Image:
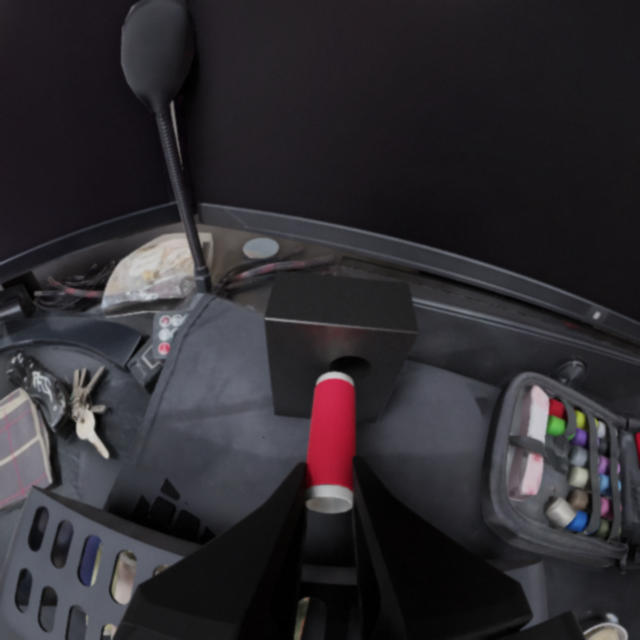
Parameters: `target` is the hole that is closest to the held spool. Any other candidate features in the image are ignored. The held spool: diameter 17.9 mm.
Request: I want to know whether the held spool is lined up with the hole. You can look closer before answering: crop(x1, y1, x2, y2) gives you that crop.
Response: crop(200, 290, 420, 510)
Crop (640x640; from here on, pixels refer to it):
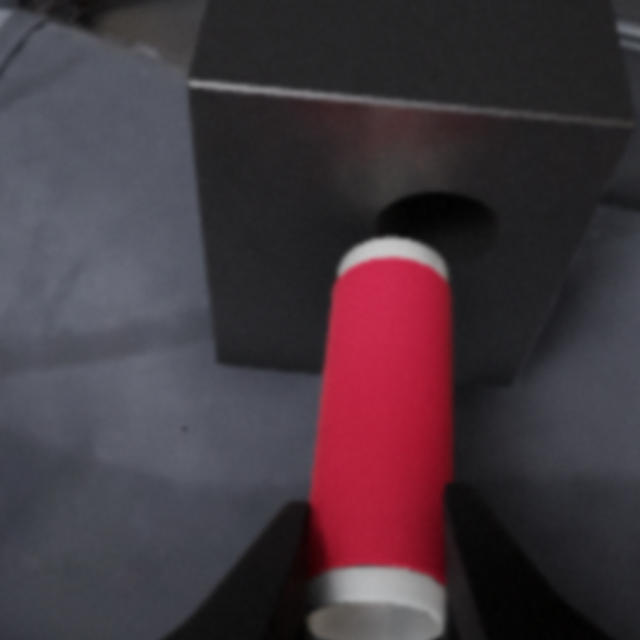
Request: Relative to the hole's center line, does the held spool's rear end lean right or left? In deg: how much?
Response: right, 0.2°
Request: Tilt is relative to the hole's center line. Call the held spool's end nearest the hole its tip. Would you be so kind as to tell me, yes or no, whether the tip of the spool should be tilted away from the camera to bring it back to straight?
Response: No
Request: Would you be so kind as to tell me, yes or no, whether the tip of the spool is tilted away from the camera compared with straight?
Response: Yes
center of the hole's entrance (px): (437, 231)
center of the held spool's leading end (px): (393, 274)
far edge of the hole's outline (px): (435, 265)
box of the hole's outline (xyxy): [373, 191, 501, 265]
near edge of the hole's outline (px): (439, 191)
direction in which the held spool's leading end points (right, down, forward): [0.07, -0.57, 0.82]
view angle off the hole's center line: 54.9°
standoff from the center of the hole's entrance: 10.0 mm
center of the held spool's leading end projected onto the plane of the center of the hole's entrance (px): (395, 222)
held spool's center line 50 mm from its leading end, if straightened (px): (376, 596)
